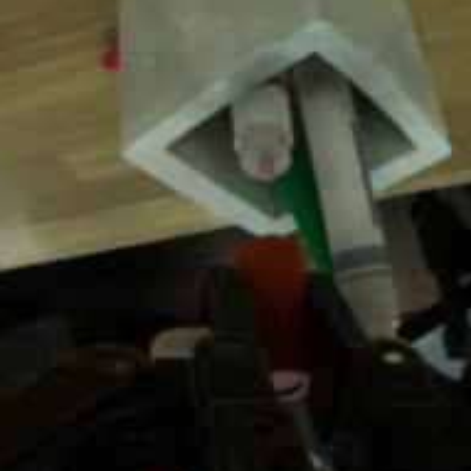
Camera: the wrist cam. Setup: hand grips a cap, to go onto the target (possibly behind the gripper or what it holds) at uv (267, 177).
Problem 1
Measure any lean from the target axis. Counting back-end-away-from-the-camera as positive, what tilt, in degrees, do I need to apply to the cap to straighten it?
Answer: 7 degrees
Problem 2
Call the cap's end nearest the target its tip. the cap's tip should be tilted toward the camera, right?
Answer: yes
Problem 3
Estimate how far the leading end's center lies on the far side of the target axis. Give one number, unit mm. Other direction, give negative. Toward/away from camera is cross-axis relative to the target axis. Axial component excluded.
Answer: 4
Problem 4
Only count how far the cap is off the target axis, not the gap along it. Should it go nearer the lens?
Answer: Yes
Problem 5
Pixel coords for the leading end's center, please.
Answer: [267, 256]
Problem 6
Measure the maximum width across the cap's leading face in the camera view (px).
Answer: 71 px
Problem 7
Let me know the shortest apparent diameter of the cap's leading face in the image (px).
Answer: 43 px
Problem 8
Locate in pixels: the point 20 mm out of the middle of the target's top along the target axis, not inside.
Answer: [277, 251]
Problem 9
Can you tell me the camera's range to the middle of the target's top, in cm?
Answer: 18.2 cm
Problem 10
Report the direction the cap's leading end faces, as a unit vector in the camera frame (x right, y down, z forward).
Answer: [0.02, -0.80, 0.60]
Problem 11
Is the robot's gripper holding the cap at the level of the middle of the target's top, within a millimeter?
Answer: no
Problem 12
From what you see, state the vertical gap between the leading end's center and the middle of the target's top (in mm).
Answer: 19 mm
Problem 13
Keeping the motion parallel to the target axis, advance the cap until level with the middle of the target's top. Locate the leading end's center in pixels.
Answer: [259, 187]
